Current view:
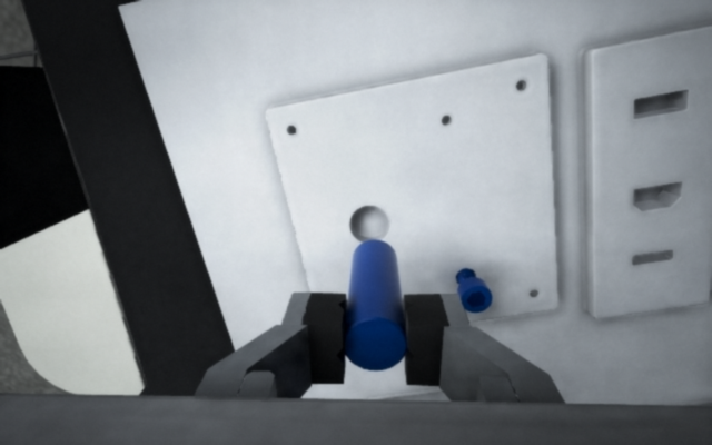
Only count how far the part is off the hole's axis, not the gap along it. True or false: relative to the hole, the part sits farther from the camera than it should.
True
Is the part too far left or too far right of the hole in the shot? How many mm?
Right, 2 mm
